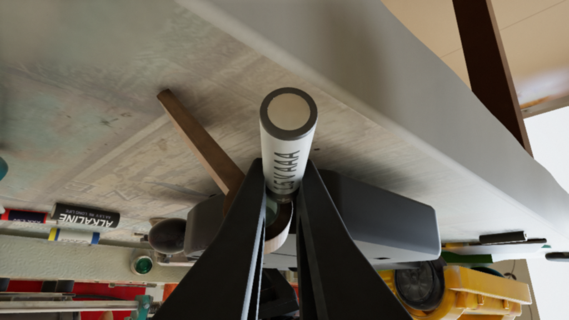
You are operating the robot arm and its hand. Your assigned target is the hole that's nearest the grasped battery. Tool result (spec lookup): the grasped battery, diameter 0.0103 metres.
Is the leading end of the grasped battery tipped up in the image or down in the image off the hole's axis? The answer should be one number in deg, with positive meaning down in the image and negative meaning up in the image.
+1
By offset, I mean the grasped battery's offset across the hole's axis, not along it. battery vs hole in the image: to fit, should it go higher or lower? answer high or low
low
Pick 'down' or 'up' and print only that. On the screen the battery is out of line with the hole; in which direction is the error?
up
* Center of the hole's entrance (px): (258, 207)
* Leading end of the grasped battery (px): (281, 188)
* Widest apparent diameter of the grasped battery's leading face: 34 px
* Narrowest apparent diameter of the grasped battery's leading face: 32 px
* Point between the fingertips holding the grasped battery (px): (282, 172)
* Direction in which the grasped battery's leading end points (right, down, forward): [-0.03, 0.38, 0.92]
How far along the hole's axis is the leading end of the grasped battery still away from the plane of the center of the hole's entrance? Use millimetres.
Can't tell exactly when looking along the axis: probably 1 to 13 mm. A look from the side would help.
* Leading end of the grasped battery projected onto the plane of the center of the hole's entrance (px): (281, 194)
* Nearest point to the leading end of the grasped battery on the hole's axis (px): (257, 201)
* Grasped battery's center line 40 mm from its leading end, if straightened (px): (286, 124)
